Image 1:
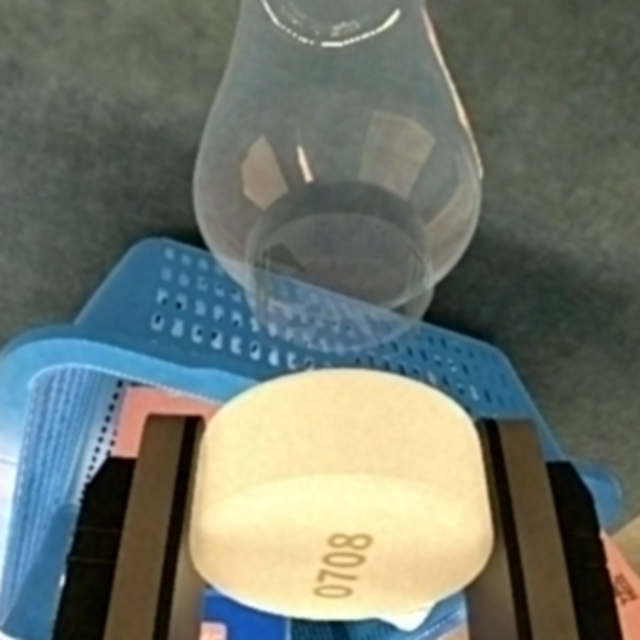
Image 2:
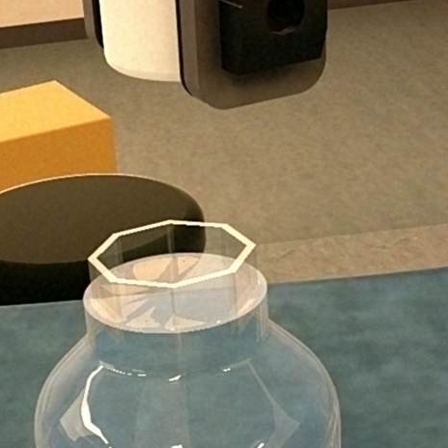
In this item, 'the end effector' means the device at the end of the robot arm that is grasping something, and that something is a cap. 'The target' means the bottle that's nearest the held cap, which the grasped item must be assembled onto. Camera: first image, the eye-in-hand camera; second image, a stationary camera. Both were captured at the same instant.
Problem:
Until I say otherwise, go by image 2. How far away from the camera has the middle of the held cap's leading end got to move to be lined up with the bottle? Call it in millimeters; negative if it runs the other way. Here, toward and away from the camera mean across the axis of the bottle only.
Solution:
-4.8

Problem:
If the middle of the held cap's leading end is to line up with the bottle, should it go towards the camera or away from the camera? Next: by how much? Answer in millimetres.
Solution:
Towards, 4.8 mm

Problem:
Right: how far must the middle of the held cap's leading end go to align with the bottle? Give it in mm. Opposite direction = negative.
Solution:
-9.3

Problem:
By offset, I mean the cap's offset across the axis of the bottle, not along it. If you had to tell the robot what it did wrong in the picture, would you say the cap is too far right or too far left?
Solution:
I'd say it's too far right.

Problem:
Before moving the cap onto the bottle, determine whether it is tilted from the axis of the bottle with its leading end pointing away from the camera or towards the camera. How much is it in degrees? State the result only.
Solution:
Away, 1 degree
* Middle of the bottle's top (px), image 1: [339, 319]
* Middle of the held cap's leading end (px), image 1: [339, 453]
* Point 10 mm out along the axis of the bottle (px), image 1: [339, 363]
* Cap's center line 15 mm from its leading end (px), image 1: [341, 557]
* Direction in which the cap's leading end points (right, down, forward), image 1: [0.03, -0.72, 0.69]
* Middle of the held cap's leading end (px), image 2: [209, 54]
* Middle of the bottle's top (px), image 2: [171, 251]
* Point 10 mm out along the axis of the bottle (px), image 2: [166, 200]
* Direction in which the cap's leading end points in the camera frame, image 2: [0.11, 0.89, 0.44]
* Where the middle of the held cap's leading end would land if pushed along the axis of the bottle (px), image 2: [221, 237]
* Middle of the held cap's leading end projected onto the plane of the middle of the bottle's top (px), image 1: [338, 273]

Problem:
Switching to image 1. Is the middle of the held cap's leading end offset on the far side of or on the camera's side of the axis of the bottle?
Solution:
Camera's side

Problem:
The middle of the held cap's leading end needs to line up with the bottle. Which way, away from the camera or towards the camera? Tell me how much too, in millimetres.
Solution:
Away, 10.5 mm
